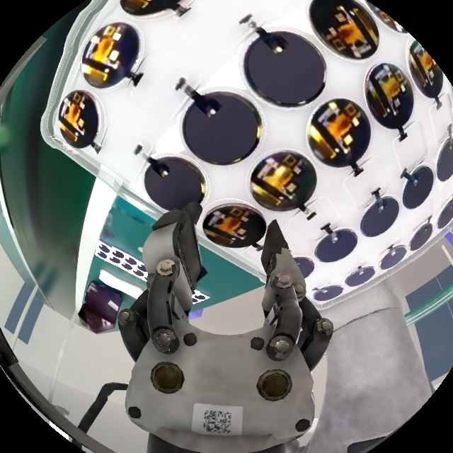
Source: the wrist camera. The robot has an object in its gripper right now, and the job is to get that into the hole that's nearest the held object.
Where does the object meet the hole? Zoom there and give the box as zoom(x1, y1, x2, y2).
zoom(190, 140, 330, 280)
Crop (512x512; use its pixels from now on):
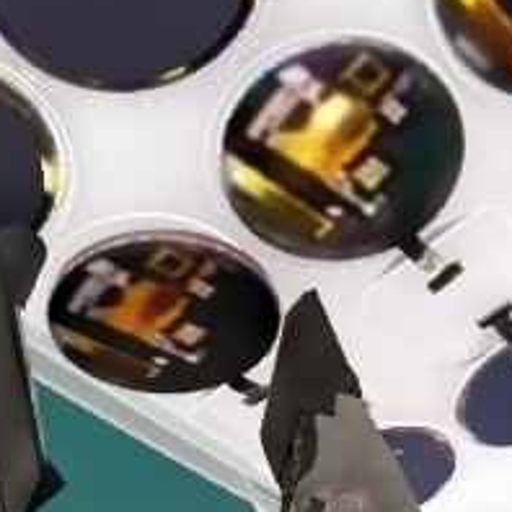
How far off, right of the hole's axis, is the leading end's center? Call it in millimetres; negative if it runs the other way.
+2.8
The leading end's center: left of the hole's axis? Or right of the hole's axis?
Right
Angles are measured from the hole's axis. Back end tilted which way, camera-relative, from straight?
Away from the camera.
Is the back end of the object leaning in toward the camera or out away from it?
away
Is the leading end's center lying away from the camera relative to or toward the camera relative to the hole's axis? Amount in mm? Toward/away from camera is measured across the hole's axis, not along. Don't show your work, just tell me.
Toward, 6.1 mm
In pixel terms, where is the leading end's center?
(163, 315)
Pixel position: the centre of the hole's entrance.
(150, 314)
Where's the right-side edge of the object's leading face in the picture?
(278, 321)
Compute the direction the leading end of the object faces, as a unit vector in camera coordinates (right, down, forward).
[0.05, -0.74, 0.66]
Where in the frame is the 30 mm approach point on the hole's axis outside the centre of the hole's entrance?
(141, 427)
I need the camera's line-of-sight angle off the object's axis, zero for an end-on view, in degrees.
48.2°
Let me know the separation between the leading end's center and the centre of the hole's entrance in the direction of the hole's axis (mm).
6.7 mm
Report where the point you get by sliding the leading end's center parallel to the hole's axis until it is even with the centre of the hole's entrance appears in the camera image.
(164, 293)
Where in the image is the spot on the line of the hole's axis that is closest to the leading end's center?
(148, 336)
